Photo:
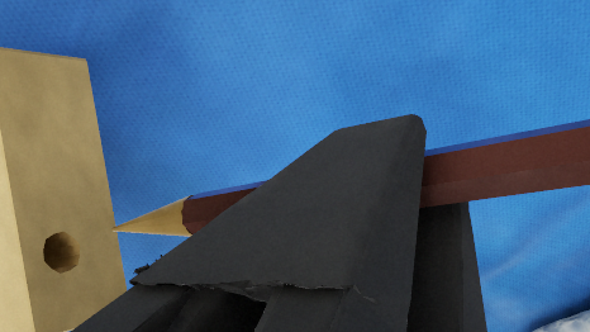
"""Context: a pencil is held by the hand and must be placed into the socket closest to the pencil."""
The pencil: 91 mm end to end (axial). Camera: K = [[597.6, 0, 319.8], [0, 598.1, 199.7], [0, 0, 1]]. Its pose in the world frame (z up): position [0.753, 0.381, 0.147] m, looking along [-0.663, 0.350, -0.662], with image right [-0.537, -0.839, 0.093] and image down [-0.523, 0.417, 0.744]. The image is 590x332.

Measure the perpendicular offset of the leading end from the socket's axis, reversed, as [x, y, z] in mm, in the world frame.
[-2.5, 0.3, 0.8]
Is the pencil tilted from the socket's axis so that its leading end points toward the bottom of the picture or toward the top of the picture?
up
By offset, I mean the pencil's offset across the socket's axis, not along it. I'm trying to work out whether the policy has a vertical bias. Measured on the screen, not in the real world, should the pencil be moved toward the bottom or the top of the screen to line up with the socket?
Bottom
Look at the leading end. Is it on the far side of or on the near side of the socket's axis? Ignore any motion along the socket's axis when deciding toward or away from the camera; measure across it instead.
near side
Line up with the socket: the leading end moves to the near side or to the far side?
far side
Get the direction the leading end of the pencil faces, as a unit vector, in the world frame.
[0.04, 0.94, -0.33]
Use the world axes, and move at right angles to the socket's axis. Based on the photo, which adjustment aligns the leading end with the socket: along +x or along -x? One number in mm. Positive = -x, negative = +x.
2.5
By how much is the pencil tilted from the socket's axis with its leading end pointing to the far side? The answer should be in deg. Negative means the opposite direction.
-1
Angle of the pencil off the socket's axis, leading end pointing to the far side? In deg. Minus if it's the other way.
-1
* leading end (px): (112, 229)
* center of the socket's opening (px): (62, 252)
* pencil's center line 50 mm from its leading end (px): (365, 188)
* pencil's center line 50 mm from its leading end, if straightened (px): (360, 176)
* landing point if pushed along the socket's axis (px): (52, 242)
